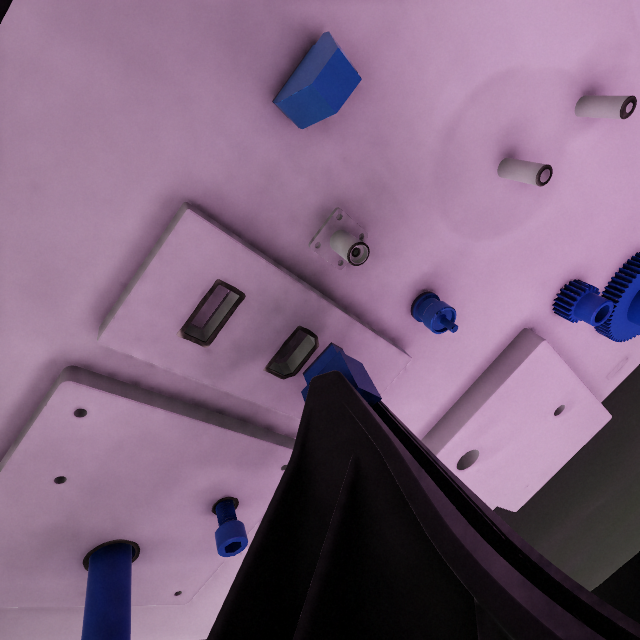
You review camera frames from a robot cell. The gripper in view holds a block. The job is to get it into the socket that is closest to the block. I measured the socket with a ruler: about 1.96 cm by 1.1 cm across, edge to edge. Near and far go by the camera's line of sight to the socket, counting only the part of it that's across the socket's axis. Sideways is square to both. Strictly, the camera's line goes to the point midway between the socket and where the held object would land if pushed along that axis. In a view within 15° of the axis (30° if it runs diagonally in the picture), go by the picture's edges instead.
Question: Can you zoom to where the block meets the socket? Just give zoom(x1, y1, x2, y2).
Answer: zoom(210, 260, 380, 430)
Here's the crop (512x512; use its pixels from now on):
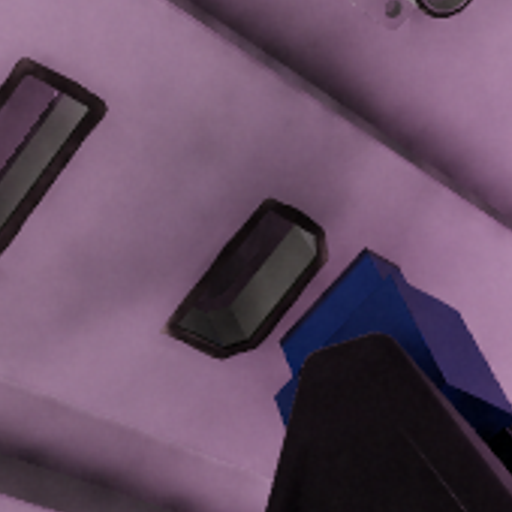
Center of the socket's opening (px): (253, 285)
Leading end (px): (343, 306)
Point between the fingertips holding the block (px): (388, 364)
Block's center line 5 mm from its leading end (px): (356, 332)
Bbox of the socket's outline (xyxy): [180, 212, 317, 348]
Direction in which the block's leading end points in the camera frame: [-0.29, -0.57, 0.77]
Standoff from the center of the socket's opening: 9 mm
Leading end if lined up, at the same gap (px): (278, 326)
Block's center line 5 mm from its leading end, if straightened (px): (359, 329)
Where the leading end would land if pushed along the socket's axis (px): (315, 266)
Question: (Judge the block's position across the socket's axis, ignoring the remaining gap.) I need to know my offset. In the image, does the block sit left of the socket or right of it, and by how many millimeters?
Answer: Right of it, 8 mm
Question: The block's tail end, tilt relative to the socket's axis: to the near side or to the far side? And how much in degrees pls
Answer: Far side, 3°
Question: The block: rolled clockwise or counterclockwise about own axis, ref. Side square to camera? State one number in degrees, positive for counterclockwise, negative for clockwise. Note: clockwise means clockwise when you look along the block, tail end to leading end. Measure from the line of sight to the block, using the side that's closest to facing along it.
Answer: +29
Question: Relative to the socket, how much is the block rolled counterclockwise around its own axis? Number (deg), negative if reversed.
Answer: +2
